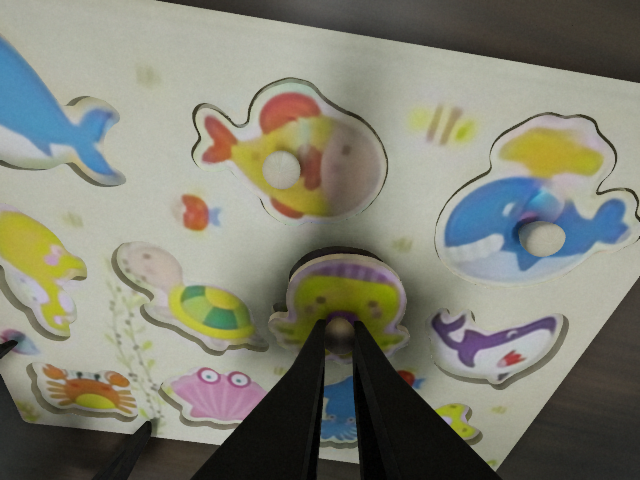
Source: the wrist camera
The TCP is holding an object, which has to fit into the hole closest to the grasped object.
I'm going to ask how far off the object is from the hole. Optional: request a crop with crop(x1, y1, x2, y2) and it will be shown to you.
crop(200, 160, 430, 390)
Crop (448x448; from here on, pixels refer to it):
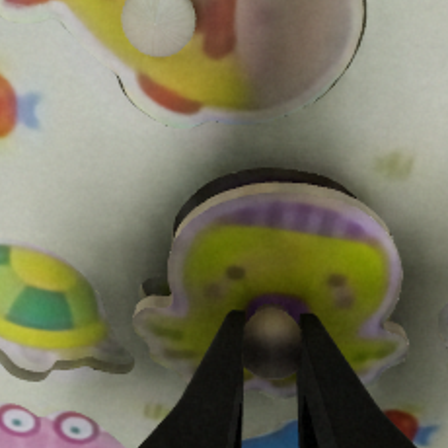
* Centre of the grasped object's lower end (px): (275, 303)
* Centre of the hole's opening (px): (269, 285)
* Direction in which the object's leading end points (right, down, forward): [0.04, -0.47, 0.88]
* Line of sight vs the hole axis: 38 degrees
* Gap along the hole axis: 12.5 mm
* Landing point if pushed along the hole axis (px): (273, 268)
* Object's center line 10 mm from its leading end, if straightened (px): (277, 337)

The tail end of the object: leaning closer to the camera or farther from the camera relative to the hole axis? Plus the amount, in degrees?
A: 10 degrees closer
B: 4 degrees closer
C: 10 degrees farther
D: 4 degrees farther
D

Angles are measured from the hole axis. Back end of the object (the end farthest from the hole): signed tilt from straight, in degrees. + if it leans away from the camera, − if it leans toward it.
4°

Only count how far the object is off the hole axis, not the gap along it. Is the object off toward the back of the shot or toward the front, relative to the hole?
Toward the front

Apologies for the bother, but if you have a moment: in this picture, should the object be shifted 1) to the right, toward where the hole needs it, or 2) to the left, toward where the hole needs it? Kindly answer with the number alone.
2
